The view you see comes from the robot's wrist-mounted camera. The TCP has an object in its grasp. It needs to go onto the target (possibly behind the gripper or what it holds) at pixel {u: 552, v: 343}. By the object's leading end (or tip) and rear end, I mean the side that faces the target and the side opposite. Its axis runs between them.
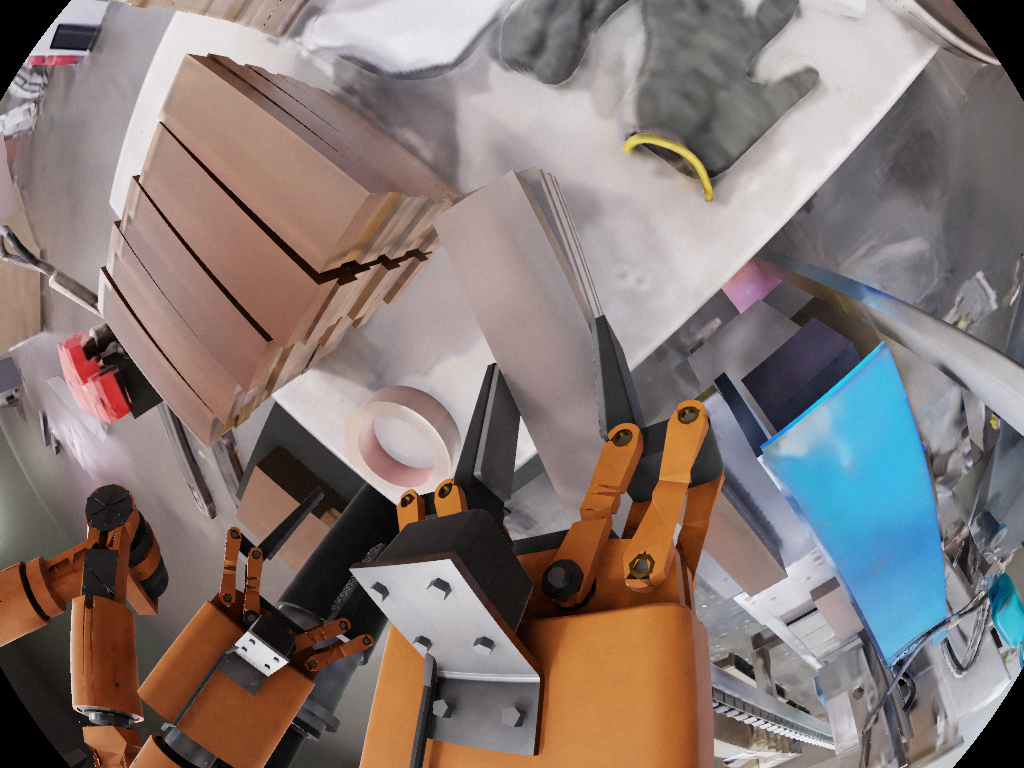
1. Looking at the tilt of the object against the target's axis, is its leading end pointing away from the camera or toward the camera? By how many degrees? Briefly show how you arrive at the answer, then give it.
Leading end at [562, 364]
10 mm back along its center line: [557, 369]
If it were straight, that would be at [560, 373]
The difference has a component of 2.6 px toward the camera
At about 2.05 px/mm, that's 2.6 / 2.05 = 1.3 mm
Its rear end leans asin(1.3 / 10) = 7° that way, so its leading end points away from the camera
Answer: Away, 7°
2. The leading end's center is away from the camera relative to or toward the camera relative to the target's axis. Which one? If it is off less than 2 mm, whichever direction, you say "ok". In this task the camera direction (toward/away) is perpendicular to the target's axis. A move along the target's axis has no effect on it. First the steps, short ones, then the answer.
Leading end at [562, 364], target at [552, 343]
Gap along the axis ≈ 22.3 mm
Pushed straight on, it lands at [565, 348]
Its miss has a component of 2.2 px away from the camera
Scale that way ≈ 1.8 px/mm
Offset = 2.2 / 1.8 = 1.2 mm
Answer: ok
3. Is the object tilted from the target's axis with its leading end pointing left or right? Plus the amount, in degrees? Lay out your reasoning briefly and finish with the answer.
Leading end at [562, 364]
10 mm back along its center line: [557, 369]
If it were straight, that would be at [560, 373]
The difference has a component of 4.2 px left
At about 2.23 px/mm, that's 4.2 / 2.23 = 1.9 mm
Its rear end leans asin(1.9 / 10) = 11° that way, so its leading end points right
Answer: Right, 11°
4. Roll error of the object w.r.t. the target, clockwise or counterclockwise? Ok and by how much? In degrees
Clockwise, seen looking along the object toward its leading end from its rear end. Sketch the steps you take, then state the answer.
Across its leading end, its midline runs from [485, 201] to [627, 518]
Matched to the target, that would run from [507, 190] to [605, 522]
So it's rolled about 8° counterclockwise
Answer: Counterclockwise, 8°
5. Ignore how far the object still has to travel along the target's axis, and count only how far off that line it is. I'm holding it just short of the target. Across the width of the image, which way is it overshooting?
To the right.
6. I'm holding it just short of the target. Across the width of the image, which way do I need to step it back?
To the left.
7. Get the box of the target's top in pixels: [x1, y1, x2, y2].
[450, 165, 634, 482]
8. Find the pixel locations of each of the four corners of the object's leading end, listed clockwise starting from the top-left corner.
[449, 224], [525, 178], [668, 507], [588, 528]
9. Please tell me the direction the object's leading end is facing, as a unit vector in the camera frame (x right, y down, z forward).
[0.35, -0.25, 0.90]
